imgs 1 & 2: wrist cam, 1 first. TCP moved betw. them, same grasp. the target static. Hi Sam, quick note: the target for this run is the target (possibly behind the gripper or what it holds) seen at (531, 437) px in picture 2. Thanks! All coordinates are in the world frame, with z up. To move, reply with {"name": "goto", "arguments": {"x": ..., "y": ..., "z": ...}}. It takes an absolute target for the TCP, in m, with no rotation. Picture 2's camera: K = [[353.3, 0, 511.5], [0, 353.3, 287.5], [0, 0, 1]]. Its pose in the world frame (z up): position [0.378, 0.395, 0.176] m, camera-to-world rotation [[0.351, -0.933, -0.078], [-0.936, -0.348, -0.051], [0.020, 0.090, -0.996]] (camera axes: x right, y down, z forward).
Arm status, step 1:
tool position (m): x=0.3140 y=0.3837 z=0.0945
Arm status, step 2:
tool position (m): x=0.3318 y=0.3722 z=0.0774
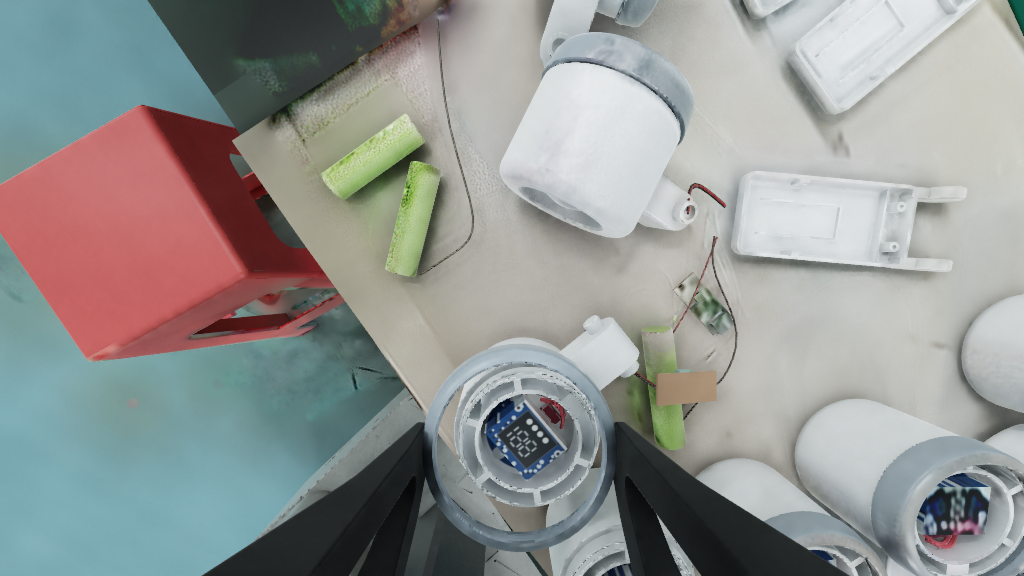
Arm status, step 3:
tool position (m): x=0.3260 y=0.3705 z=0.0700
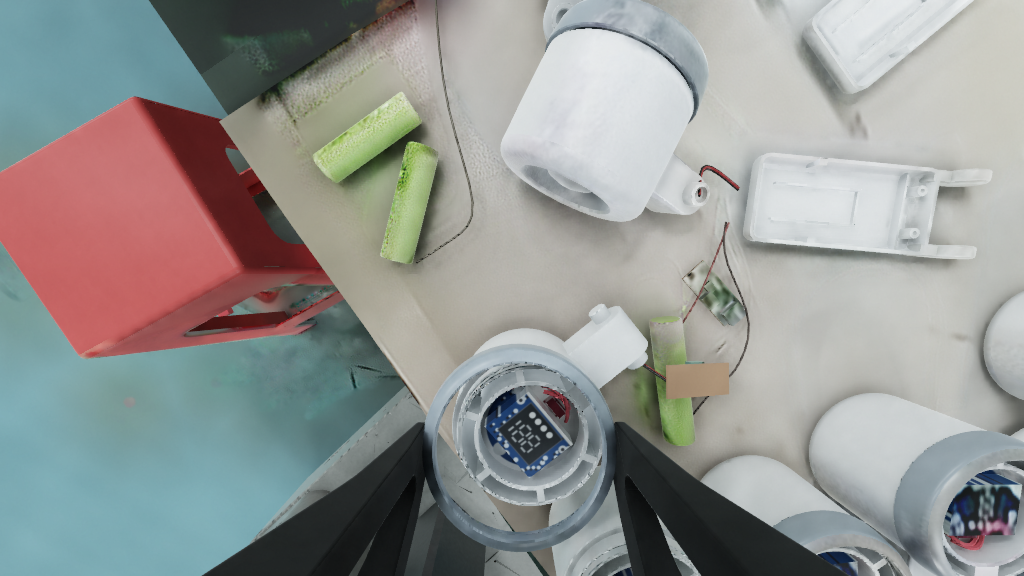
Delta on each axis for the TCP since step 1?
x=0.0120 y=-0.0132 z=-0.0245

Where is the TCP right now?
x=0.3260 y=0.3705 z=0.0700

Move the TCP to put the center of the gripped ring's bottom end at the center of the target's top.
{"name": "goto", "arguments": {"x": 0.3231, "y": 0.3643, "z": 0.0612}}
